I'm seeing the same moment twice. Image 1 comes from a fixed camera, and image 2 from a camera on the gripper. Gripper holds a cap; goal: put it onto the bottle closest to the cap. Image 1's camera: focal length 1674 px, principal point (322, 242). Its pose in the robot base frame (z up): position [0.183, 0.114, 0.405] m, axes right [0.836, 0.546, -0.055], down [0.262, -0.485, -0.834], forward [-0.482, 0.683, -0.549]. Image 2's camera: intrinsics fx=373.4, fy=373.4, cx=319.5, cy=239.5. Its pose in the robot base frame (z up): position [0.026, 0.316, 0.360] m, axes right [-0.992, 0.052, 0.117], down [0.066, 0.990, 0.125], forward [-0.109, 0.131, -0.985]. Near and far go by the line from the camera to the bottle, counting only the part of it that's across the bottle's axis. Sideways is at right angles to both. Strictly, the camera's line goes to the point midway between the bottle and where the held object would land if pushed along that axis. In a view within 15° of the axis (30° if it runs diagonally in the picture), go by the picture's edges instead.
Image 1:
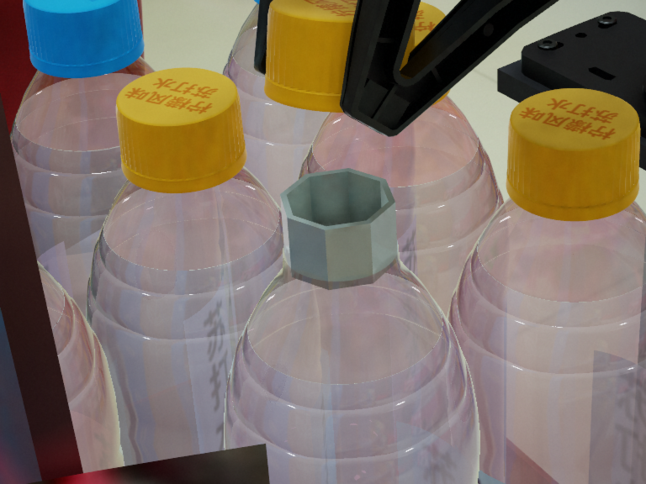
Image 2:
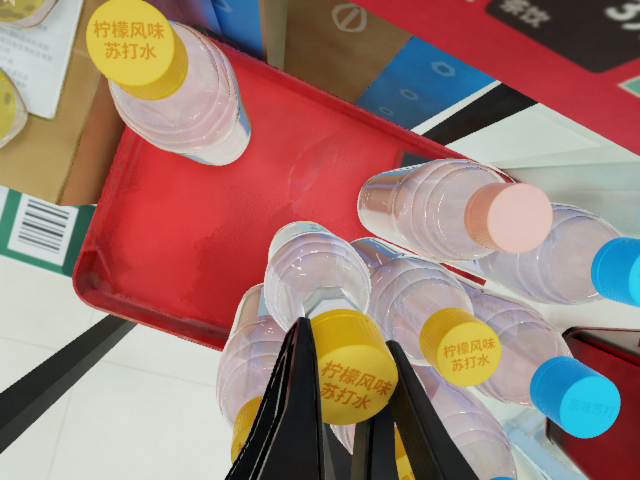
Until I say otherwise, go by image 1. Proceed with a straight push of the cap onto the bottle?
No. Swing the cap's rear end 5° left and 13° toward the camera, pivoting on its leading end. Move the cap 1.7 mm left and 3.4 mm away from the camera. Then slide it straight on.
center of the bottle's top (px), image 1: (337, 197)
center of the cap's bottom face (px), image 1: (339, 92)
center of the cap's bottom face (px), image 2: (337, 348)
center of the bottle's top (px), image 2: (334, 324)
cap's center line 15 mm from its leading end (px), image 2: (348, 379)
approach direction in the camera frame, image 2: [-0.12, -0.12, 0.99]
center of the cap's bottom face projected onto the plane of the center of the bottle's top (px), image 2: (326, 320)
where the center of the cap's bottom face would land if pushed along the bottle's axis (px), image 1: (345, 205)

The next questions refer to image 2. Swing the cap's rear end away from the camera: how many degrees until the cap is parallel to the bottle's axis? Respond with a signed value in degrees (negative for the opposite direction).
-14

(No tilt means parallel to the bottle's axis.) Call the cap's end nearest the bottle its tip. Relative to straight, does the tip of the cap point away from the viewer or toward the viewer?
toward
